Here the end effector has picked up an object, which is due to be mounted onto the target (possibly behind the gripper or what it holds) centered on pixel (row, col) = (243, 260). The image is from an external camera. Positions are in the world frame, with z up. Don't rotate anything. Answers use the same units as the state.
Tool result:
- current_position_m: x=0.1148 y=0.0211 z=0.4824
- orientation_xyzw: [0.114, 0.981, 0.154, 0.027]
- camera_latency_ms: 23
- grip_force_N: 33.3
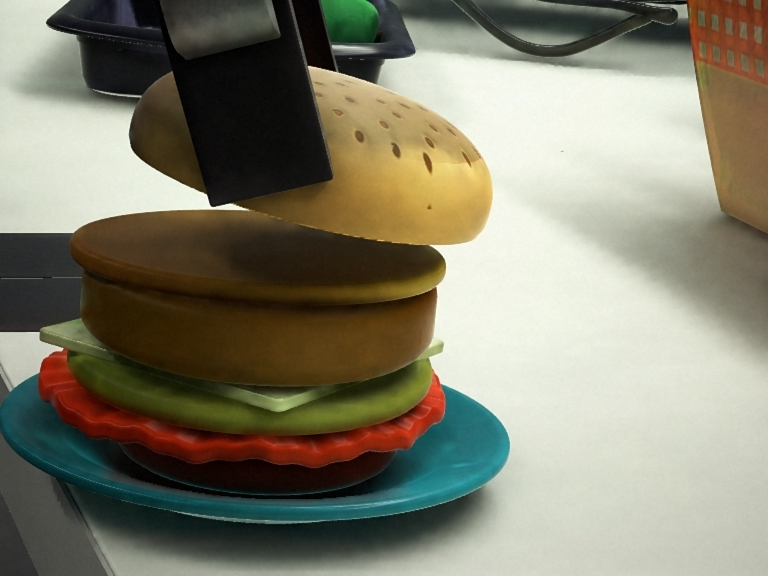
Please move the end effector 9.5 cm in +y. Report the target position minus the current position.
x=0.0000 y=0.0950 z=0.0000
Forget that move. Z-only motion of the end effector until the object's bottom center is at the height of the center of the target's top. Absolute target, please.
x=0.1148 y=0.0211 z=0.4705
